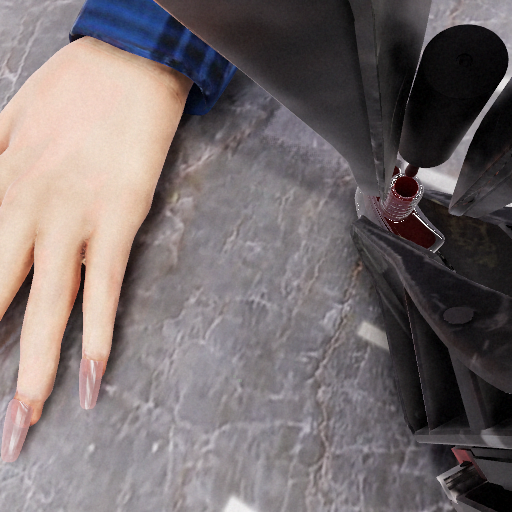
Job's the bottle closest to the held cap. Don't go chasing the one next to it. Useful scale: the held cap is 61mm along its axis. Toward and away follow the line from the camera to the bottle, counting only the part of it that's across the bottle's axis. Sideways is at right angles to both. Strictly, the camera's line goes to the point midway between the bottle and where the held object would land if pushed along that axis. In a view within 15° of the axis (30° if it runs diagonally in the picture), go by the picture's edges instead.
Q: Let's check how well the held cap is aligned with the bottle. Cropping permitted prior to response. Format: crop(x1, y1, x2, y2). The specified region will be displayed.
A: crop(340, 90, 480, 230)
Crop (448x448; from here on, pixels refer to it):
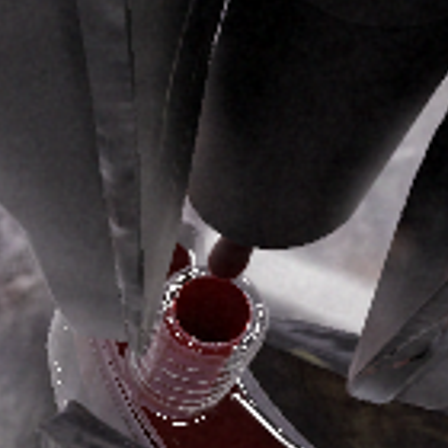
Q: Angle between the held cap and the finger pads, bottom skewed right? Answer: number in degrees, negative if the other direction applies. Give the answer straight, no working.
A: -4
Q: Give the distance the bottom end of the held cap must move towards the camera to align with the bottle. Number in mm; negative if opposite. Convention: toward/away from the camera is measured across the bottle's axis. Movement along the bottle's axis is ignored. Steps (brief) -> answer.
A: Bottom at (225, 265), bottle at (212, 309)
Gap along the axis ≈ 1.0 mm
Pushed straight in, it lands at (222, 270)
Its miss has a component of 40.4 px away from the camera
Scale that way ≈ 8.89 px/mm
Offset = 40.4 / 8.89 = 4.5 mm
Answer: 4.5
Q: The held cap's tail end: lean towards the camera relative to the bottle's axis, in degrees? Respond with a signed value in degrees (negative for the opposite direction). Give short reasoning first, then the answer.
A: If it were straight, the held cap would be seen about 31° from end-on
It's seen about 21° from end-on
Its tail end leans 31 - 21 = 10° towards the camera, so its bottom points away from the camera
Answer: 10
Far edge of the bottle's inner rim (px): (226, 280)
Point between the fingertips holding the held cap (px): (307, 149)
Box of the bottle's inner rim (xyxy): [174, 278, 249, 342]
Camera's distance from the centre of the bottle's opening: 14.6 cm
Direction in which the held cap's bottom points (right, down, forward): [0.20, 0.15, 0.97]
